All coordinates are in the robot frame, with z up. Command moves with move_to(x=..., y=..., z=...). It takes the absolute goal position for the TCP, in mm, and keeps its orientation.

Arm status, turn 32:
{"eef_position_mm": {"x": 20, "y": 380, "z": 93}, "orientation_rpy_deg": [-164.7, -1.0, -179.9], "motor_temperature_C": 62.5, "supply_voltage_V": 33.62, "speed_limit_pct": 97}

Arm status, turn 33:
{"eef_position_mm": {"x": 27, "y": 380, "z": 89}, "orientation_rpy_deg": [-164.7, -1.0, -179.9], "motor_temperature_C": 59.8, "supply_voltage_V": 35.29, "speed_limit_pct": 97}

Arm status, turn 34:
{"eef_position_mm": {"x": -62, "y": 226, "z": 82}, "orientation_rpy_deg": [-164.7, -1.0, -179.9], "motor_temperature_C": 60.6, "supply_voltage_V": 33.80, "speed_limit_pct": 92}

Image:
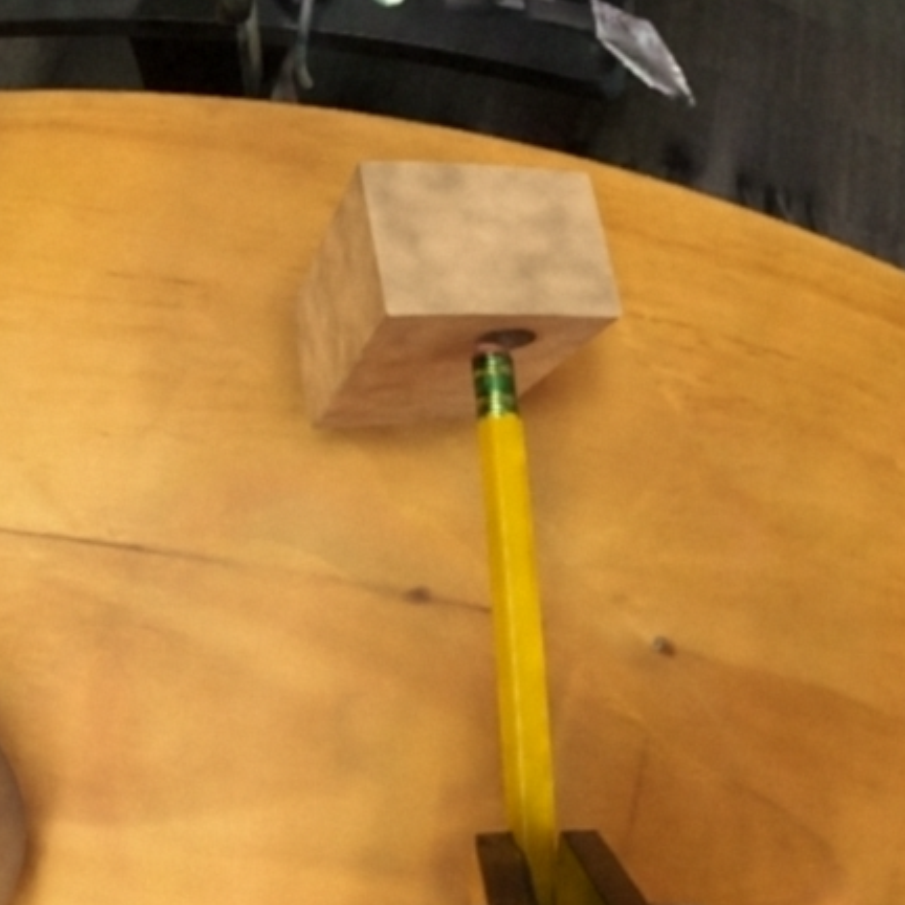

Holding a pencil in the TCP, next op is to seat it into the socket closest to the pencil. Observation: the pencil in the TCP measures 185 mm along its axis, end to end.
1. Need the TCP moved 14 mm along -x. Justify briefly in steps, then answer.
Now at {"x": -62, "y": 226, "z": 82}
Move by {"x": -14, "y": 0, "z": 0}
x: -62 - 14 = -76
y: 226 + 0 = 226
z: 82 + 0 = 82
Final answer: move_to(x=-76, y=226, z=82)
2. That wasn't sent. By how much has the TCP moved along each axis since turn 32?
{"x": -82, "y": -154, "z": -11}
